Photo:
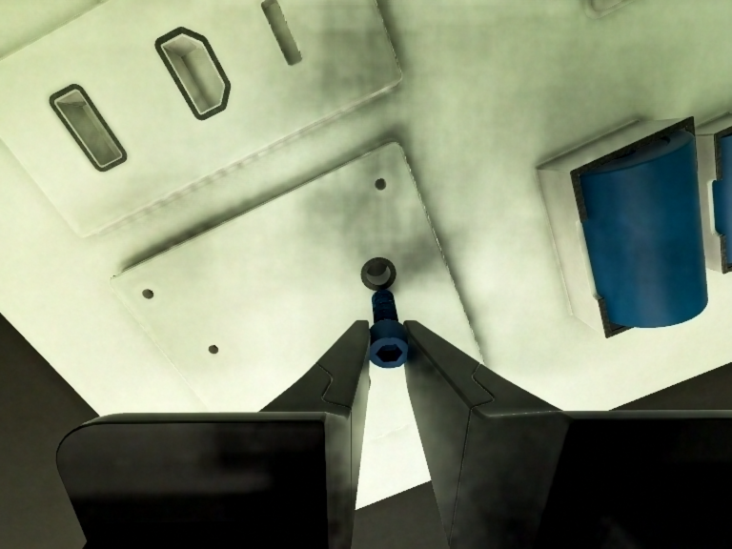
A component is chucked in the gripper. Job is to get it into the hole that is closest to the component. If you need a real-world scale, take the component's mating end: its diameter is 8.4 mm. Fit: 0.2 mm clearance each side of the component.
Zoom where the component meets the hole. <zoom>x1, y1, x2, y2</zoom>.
<zoom>310, 240, 440, 370</zoom>
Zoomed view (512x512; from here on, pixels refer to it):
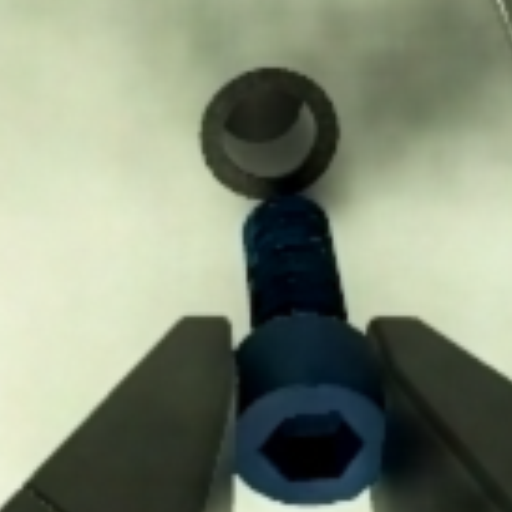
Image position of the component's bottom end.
[285, 228]
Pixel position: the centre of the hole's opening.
[269, 135]
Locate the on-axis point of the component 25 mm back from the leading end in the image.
[305, 410]
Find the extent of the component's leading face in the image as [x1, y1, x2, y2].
[241, 191, 329, 265]
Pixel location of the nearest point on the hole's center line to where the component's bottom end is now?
[272, 143]
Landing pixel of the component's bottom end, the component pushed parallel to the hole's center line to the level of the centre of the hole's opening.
[283, 219]
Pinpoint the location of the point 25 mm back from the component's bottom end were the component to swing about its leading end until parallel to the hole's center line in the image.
[325, 363]
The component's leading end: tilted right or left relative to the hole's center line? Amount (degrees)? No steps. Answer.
Right, 5.9°
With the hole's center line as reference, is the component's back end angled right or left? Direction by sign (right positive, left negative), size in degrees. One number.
-5.9
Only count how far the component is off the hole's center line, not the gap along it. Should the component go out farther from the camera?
No
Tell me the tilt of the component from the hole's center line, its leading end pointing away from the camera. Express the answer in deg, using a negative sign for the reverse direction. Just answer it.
-8.7
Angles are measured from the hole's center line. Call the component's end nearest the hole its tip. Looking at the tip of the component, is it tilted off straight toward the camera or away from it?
Toward
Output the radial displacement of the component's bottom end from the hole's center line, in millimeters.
8.7 mm
